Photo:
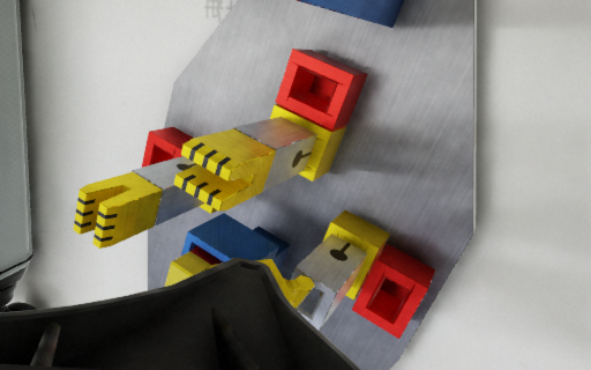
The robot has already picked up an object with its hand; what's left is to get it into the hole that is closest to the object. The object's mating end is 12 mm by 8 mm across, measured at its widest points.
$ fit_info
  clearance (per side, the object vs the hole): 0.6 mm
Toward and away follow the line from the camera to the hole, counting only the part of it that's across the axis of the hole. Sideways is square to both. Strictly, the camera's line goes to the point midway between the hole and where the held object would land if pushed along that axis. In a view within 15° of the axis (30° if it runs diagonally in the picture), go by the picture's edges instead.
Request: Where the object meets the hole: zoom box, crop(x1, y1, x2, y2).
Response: crop(250, 230, 370, 350)
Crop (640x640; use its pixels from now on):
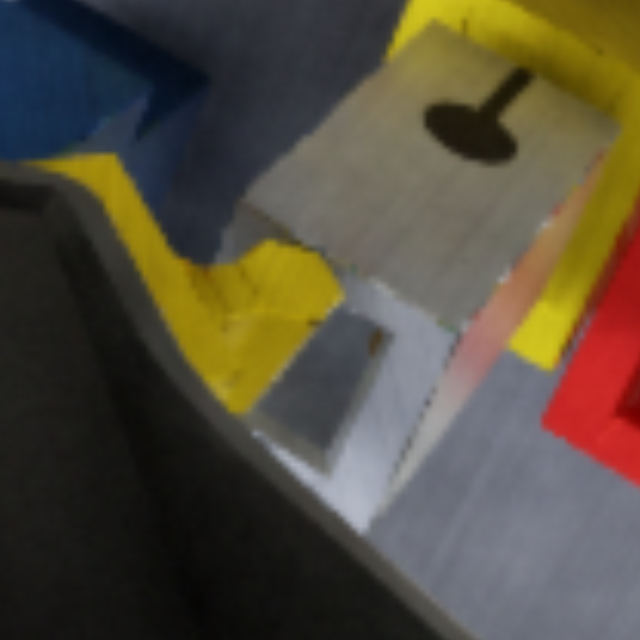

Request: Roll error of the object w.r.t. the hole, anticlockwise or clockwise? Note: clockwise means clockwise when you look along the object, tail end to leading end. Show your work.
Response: Across its leading end, its midline runs from (278, 292) to (312, 347)
Matched to the hole, that would run from (275, 298) to (315, 342)
So it's rolled about 13° clockwise
Answer: clockwise

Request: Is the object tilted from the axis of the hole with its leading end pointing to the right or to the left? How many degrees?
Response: right, 26°

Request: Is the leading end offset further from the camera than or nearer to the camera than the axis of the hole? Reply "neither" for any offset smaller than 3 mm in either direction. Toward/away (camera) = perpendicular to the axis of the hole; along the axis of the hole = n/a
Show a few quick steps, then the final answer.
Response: Leading end at (295, 320), hole at (300, 370)
Gap along the axis ≈ 2.4 mm
Pushed straight in, it lands at (308, 306)
Its miss has a component of 50.8 px nearer to the camera
Scale that way ≈ 9.96 px/mm
Offset = 50.8 / 9.96 = 5.1 mm
Answer: nearer

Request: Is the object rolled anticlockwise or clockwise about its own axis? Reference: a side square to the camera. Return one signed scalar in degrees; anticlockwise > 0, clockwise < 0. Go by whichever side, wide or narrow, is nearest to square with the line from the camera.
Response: 31

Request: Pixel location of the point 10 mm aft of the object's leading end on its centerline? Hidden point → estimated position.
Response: (203, 336)

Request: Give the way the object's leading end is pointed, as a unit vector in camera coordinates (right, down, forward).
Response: [0.73, 0.04, 0.69]

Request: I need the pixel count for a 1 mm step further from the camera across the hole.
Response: 9.9

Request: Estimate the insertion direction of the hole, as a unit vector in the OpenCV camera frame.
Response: [0.44, -0.24, 0.87]

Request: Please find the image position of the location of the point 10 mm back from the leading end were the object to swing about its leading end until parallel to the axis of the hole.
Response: (241, 379)
